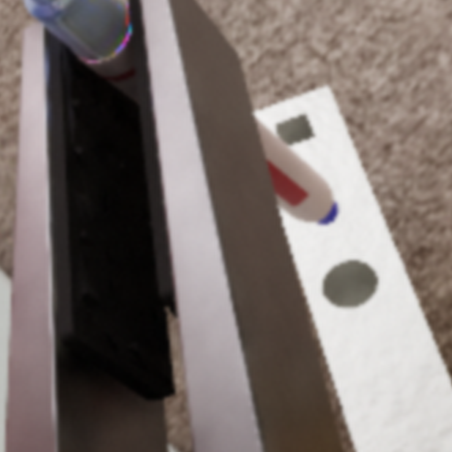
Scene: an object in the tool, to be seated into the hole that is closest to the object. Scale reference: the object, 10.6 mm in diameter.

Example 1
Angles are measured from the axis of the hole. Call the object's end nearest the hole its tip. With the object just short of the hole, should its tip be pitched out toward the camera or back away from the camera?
Out toward the camera

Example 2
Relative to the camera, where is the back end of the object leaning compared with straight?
Toward the camera

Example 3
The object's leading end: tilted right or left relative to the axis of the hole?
right

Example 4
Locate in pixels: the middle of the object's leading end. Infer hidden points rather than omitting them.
(326, 212)

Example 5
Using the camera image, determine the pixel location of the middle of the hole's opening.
(349, 284)

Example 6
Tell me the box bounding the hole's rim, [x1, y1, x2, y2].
[322, 260, 378, 308]

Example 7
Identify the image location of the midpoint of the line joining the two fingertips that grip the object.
(135, 48)

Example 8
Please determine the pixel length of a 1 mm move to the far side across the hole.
3.4

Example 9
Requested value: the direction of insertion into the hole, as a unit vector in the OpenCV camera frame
[0.25, 0.58, 0.77]

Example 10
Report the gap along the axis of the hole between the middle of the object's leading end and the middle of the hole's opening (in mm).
30.2 mm

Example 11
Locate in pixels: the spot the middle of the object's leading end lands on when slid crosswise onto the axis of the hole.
(325, 211)

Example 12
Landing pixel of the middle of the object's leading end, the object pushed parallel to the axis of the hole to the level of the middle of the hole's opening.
(350, 284)

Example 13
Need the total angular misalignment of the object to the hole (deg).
21°
